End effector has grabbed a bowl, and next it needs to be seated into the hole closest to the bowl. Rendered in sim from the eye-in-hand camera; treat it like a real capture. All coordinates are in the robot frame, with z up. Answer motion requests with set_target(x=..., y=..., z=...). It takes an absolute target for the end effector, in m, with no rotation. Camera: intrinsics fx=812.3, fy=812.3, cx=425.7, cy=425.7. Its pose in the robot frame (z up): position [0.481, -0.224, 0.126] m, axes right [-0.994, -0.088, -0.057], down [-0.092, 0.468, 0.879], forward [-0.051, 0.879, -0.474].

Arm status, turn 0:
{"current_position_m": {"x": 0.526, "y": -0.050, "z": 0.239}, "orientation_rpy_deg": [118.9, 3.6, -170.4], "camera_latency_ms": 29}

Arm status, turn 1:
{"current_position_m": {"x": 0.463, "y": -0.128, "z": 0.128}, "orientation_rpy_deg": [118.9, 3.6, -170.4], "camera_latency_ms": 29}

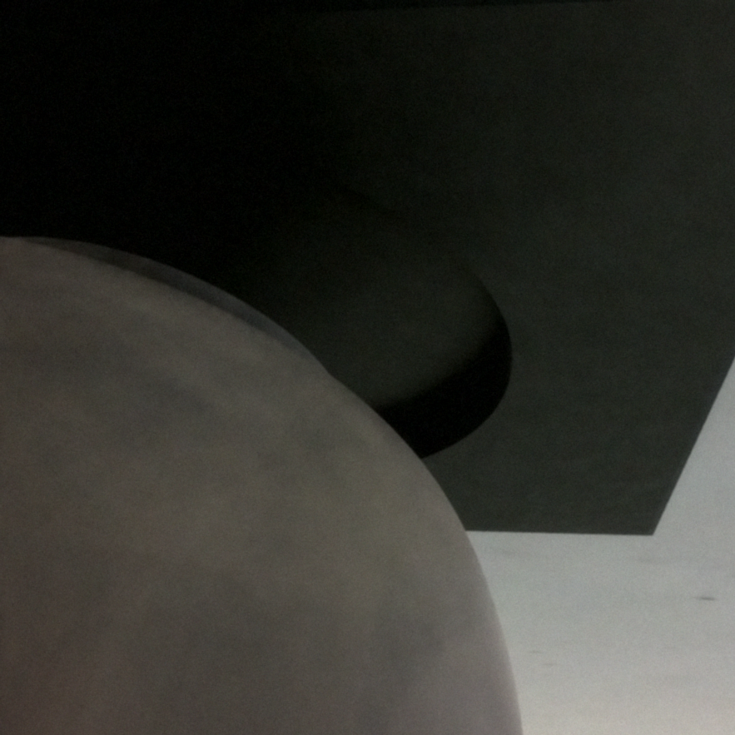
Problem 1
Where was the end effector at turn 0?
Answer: {"x": 0.526, "y": -0.050, "z": 0.239}
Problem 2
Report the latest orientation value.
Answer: [118.9, 3.6, -170.4]
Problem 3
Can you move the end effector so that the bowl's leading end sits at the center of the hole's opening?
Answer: set_target(x=0.455, y=-0.117, z=0.117)
